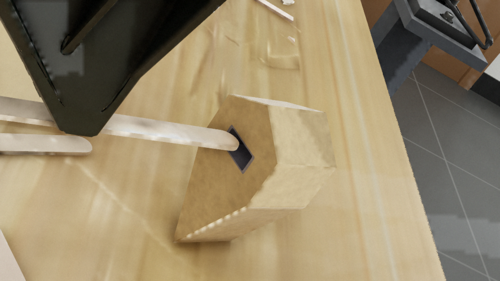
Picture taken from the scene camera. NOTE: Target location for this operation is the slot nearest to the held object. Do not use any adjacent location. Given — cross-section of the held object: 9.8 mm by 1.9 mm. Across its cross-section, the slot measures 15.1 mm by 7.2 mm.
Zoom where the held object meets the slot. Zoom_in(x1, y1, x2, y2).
zoom_in(150, 60, 290, 200)
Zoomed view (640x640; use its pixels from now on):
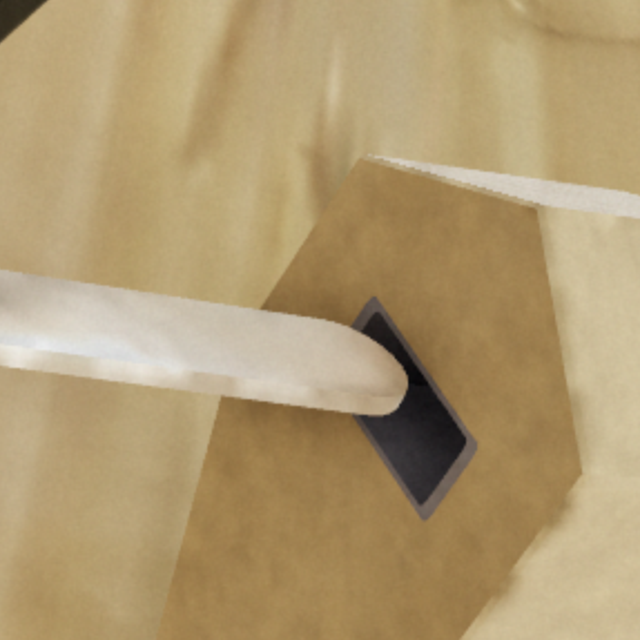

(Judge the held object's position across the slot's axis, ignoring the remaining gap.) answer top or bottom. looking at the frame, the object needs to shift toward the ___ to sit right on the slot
bottom

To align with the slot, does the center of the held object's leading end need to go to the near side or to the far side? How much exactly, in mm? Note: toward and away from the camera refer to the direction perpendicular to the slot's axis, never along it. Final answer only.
Far side, 2.7 mm

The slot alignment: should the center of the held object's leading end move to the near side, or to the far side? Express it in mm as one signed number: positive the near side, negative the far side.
-2.7

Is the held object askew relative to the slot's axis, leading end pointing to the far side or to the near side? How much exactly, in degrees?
Near side, 5.4°

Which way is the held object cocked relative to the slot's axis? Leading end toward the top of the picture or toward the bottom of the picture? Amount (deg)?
Down, 2.7°

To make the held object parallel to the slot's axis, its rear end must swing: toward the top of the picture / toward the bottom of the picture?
Down

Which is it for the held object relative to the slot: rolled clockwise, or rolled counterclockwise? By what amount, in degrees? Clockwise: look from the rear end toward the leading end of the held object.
Counterclockwise, 5.5°

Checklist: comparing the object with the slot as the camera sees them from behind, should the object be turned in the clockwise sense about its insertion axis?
Yes

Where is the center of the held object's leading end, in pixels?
(396,374)

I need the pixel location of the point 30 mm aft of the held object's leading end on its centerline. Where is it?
(64,326)

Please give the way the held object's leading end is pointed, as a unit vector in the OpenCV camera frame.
[0.77, 0.12, 0.62]

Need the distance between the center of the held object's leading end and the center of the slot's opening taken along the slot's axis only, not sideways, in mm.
3.0 mm

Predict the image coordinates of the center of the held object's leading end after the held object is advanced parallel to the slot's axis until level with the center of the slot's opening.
(425,376)

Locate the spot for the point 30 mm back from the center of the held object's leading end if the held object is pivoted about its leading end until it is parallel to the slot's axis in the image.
(85,347)
